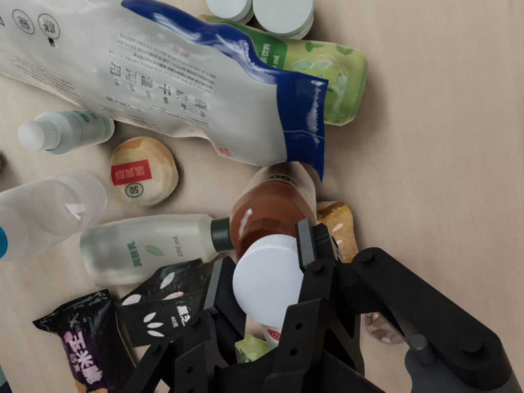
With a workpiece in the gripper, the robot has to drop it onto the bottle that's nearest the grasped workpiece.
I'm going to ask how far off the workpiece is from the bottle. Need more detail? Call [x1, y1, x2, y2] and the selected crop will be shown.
[240, 170, 430, 360]
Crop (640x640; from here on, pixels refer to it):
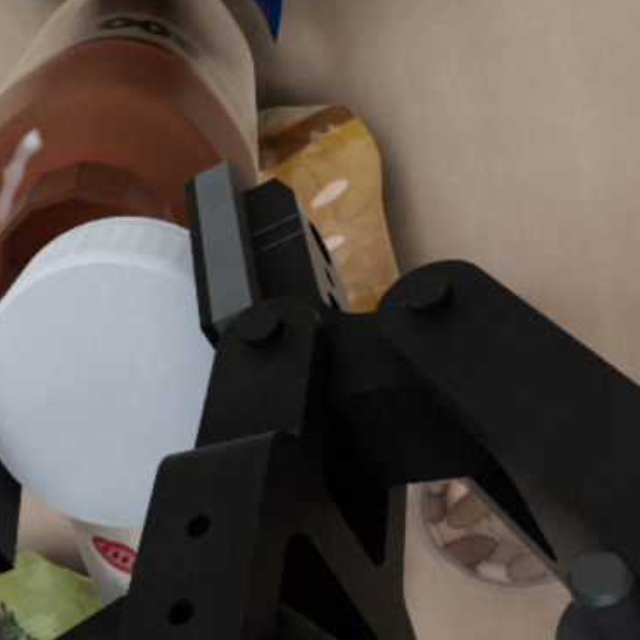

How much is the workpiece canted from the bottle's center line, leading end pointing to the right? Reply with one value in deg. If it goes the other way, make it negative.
5

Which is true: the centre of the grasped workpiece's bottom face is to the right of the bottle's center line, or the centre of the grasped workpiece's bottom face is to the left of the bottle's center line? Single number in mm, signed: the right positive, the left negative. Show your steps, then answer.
Leading end at (136, 341), bottle at (81, 280)
Gap along the axis ≈ 35.8 mm
Pushed straight on, it lands at (153, 251)
Its miss has a component of 62.8 px to the right
Scale that way ≈ 5.8 px/mm
Offset = 62.8 / 5.8 = 10.8 mm
Answer: 10.8

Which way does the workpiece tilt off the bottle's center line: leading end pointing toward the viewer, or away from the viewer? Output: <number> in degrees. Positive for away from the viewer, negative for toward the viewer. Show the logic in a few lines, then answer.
If it were straight, the workpiece would be seen about 26° from end-on
It's seen about 22° from end-on
Its back end leans 26 - 22 = 4° toward the viewer, so its leading end points away from the viewer
Answer: 4

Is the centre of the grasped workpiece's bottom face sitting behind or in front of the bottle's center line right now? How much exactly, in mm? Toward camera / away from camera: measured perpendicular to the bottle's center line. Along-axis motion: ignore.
8.6 mm in front

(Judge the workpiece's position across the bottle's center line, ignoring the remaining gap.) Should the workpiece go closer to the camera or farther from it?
Farther

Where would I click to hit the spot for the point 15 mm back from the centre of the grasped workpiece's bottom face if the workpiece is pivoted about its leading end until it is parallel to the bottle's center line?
(127, 389)
